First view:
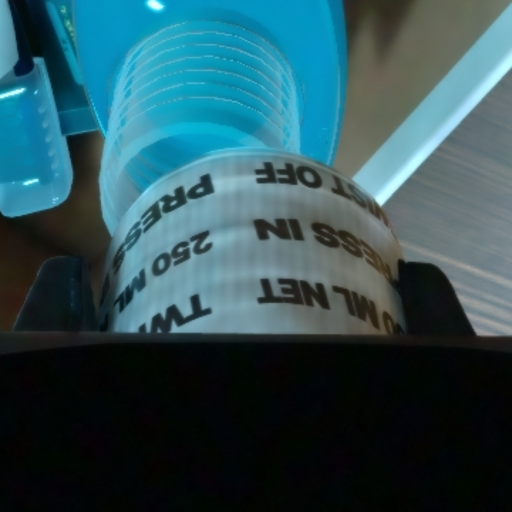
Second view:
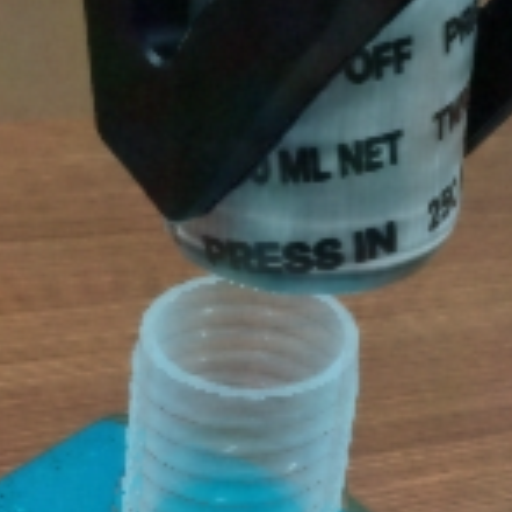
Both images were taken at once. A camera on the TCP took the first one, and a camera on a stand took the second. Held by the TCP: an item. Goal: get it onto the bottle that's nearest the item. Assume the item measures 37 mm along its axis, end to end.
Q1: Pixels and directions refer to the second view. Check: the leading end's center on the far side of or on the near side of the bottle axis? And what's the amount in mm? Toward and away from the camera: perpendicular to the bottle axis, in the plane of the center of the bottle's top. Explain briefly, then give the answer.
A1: The second view: leading end at (306, 228), bottle at (251, 330)
The first view: leading end at (253, 260), bottle at (199, 206)
Let g be the gap along the axis, d the offset away from the second view's camera, and s the offset to the right in the second view
s ≈ 4.6 mm
In the second view it looks 11.2 mm out along the axis: 0.83 g + 0.56 d - 0.01 s = 11.2
In the first view it looks 5.6 mm out along the axis: 0.59 g - 0.63 d + 0.51 s = 5.6
Solving: g = 10.4 mm, d = 4.6 mm
So: 4.6 mm to the far side

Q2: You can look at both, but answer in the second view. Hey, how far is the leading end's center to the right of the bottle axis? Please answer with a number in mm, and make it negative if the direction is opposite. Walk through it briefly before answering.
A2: Leading end at (306, 228), bottle at (251, 330)
Gap along the axis ≈ 10.5 mm
Pushed straight on, it lands at (296, 310)
Its miss has a component of 42.1 px right
Scale that way ≈ 9.1 px/mm
Offset = 42.1 / 9.1 = 4.6 mm
So: 4.6

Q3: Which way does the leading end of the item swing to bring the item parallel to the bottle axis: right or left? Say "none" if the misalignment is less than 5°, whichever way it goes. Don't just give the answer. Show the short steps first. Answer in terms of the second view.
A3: Leading end at (306, 228)
10 mm back along its center line: (313, 144)
If it were straight, that would be at (316, 146)
The difference has a component of 3.2 px left
At about 9.37 px/mm, that's 3.2 / 9.37 = 0.3 mm
Its back end leans asin(0.3 / 10) = 2° that way, so its leading end points right
So: none

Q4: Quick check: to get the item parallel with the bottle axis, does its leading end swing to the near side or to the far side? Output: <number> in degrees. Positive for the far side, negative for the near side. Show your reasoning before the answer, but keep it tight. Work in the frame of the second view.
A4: If it were straight, the item would be seen about 60° from end-on
It's seen about 63° from end-on
Its back end leans 63 - 60 = 3° to the far side, so its leading end points to the near side
So: 3

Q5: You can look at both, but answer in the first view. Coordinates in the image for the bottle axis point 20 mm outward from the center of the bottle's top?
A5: (191, 316)

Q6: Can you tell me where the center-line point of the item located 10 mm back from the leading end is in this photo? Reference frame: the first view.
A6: (253, 314)

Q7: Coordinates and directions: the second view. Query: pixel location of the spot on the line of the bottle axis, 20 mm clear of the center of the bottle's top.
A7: (269, 166)

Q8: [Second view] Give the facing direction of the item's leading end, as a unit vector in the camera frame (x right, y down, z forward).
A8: [-0.12, 0.94, 0.31]

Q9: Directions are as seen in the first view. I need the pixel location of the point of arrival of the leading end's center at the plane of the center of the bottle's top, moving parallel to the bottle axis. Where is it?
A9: (253, 205)

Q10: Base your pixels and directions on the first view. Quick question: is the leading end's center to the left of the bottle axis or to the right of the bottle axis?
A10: right

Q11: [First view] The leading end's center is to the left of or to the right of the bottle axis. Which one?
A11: right
